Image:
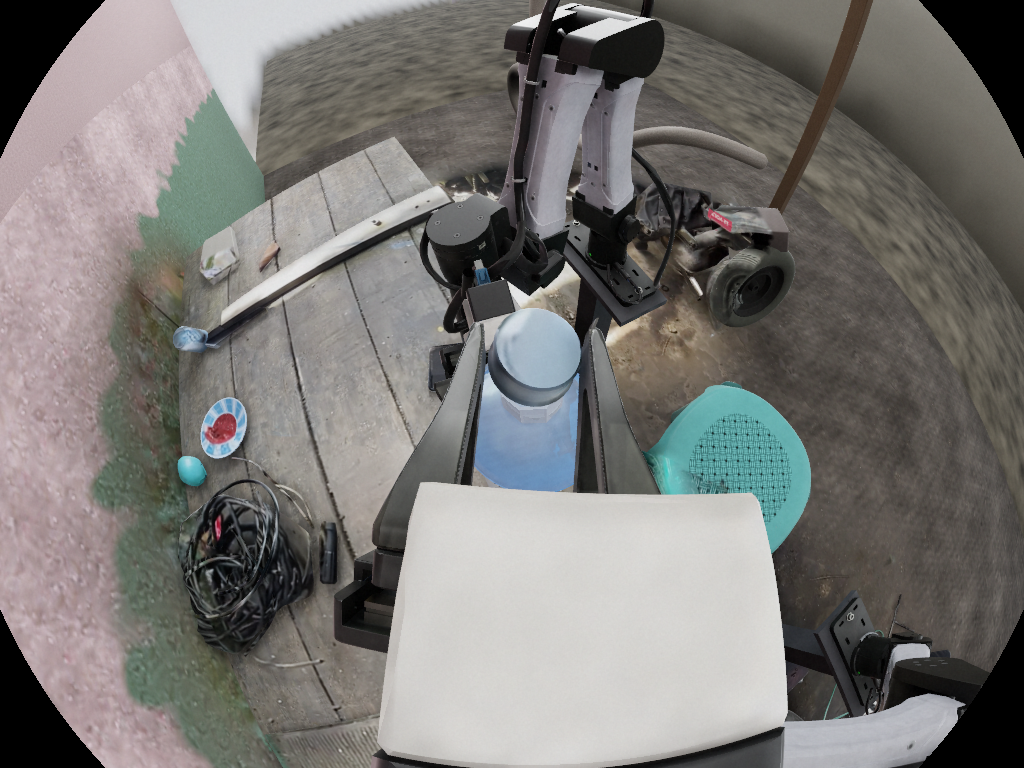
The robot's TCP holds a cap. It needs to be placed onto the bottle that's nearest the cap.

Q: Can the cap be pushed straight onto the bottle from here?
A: Not yet. Tilt the cap's rear end 12 degrees left and 10 degrees farther from the camera, pivoting on its lower end. Then push it straight on.
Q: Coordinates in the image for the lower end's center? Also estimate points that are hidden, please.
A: (531, 364)
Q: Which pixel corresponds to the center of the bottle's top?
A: (531, 379)
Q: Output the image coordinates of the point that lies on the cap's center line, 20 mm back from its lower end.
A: (542, 346)
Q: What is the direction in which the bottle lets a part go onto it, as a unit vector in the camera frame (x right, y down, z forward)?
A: [0.07, 0.41, 0.91]
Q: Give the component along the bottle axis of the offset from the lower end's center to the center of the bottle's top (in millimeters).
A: 13.5 mm
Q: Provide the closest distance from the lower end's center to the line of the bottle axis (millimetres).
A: 0.4 mm
